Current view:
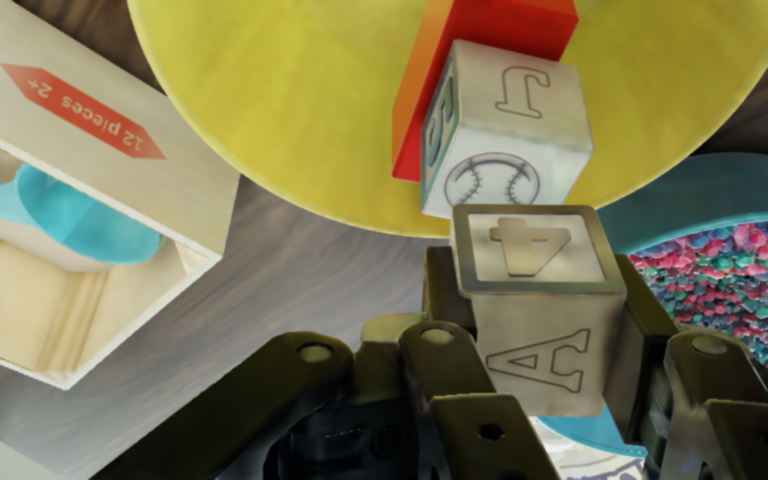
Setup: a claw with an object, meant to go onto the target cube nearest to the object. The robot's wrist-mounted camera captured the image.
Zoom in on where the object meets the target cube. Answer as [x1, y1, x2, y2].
[370, 70, 760, 460]
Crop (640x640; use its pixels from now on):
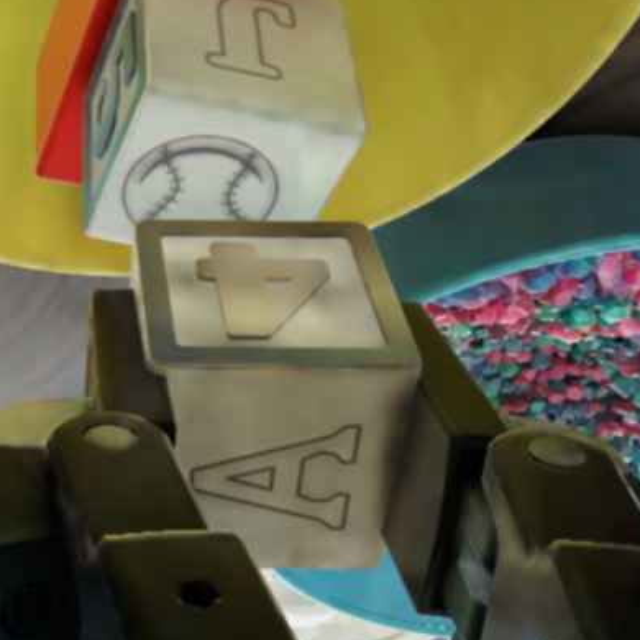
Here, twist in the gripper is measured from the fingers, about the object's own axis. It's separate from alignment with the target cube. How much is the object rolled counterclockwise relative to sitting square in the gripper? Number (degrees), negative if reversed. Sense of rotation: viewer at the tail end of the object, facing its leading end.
3
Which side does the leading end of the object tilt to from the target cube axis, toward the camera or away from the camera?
Away
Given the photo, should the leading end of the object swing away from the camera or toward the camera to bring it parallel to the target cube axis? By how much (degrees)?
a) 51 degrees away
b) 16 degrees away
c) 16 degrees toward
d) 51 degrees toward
c
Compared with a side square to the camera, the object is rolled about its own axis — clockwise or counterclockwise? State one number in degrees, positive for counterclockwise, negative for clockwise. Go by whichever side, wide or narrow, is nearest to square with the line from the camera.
-16
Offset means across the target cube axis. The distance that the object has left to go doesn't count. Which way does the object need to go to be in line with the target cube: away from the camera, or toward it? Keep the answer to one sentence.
It needs to go toward the camera.
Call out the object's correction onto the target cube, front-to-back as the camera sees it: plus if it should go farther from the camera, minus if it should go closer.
-7.8 mm
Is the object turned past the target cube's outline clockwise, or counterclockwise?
counterclockwise
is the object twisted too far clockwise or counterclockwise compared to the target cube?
counterclockwise
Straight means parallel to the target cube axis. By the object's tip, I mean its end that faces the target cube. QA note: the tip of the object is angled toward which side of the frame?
Left
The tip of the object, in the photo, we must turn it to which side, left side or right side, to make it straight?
right
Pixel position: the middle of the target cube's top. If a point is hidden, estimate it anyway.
[219, 188]
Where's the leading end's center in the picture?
[240, 318]
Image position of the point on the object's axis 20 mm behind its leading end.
[262, 413]
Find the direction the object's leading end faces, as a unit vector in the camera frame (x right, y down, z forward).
[0.01, -0.53, 0.85]
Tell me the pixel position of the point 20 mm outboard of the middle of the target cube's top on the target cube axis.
[230, 300]
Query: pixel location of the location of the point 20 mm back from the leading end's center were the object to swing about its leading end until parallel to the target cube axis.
[252, 445]
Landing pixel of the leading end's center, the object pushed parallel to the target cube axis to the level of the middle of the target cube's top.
[230, 227]
